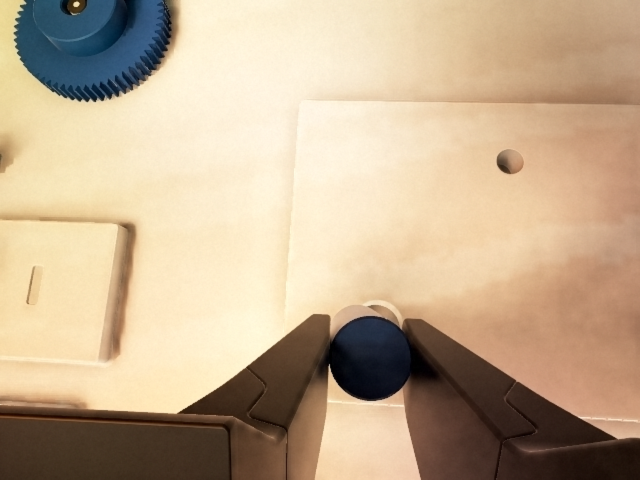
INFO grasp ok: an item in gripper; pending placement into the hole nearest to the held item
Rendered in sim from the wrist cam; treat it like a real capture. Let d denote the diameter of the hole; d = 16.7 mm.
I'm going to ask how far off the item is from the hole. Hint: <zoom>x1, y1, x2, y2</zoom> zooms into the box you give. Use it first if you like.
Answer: <zoom>280, 230, 430, 380</zoom>
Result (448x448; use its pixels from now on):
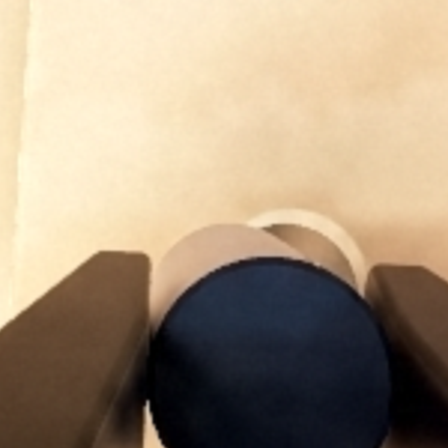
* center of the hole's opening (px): [291, 287]
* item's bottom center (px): [230, 306]
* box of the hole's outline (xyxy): [214, 210, 369, 366]
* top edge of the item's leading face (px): [229, 222]
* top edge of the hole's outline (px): [289, 210]
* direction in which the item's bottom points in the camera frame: [0.02, 0.09, 1.00]
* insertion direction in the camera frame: [0.07, 0.23, 0.97]
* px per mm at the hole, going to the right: 9.2
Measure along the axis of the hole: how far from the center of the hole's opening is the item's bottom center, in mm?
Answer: Unclear from nearly end-on: roughly 12 to 30 mm. A look from the side would settle it.
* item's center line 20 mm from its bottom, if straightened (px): [230, 295]
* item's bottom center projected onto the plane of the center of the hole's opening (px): [229, 314]
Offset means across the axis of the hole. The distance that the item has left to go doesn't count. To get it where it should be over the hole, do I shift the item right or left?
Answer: right
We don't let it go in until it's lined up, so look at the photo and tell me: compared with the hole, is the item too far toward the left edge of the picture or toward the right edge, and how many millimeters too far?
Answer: Toward the left edge, 7 mm
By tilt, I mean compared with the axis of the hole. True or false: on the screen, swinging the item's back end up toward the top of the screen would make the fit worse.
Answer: False
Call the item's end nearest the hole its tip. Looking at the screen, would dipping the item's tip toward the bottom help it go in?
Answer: Yes
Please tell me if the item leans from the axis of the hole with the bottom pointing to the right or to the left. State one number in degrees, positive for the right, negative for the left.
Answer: -2.9
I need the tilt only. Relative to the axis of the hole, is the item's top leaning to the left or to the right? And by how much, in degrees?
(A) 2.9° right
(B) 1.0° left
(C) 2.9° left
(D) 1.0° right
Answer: A
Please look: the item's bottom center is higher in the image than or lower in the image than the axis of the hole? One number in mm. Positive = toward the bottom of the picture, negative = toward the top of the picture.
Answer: 3
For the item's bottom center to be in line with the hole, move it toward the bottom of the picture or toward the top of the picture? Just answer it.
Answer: up
